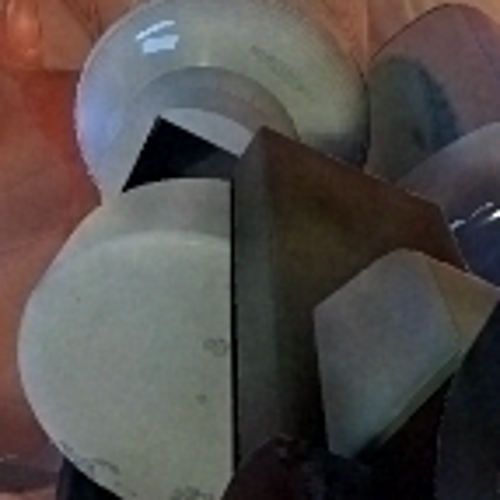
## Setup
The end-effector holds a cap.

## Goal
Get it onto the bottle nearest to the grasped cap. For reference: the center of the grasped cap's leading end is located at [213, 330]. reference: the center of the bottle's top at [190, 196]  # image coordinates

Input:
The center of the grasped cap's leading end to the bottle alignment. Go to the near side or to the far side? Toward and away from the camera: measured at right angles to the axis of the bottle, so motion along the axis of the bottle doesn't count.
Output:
far side
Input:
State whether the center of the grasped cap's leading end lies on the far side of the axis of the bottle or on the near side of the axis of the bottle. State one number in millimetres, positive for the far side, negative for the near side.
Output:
-6.5
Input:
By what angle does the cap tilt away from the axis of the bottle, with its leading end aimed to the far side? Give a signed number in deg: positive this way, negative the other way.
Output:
2
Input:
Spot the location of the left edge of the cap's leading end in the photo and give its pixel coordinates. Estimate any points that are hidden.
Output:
[56, 270]
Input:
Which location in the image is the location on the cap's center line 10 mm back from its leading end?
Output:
[194, 391]
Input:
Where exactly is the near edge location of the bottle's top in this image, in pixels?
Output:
[216, 112]
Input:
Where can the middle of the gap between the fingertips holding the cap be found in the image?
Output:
[232, 320]
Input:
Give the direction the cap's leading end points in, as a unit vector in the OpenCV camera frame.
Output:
[0.28, -0.42, 0.86]
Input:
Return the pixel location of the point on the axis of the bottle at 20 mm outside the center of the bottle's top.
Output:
[161, 269]
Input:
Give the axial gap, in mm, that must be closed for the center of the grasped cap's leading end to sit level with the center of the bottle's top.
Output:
35.2 mm
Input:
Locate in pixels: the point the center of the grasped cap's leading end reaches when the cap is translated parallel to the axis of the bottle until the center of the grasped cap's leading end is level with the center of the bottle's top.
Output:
[253, 180]
